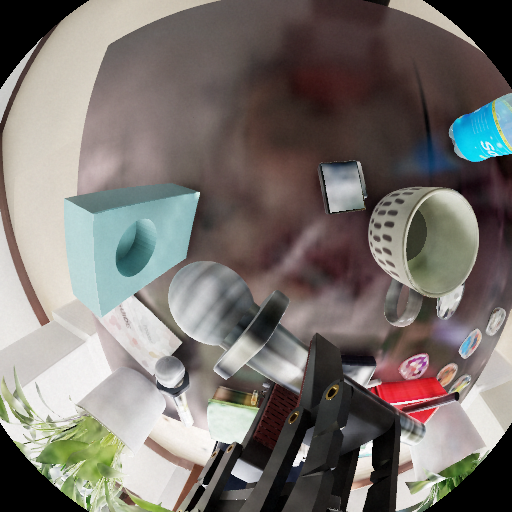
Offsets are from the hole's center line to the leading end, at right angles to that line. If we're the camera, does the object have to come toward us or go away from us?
away from us

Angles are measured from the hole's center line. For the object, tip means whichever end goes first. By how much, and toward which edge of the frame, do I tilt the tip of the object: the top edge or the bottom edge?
15° toward the bottom edge

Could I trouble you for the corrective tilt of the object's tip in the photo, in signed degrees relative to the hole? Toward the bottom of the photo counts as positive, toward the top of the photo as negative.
+15°
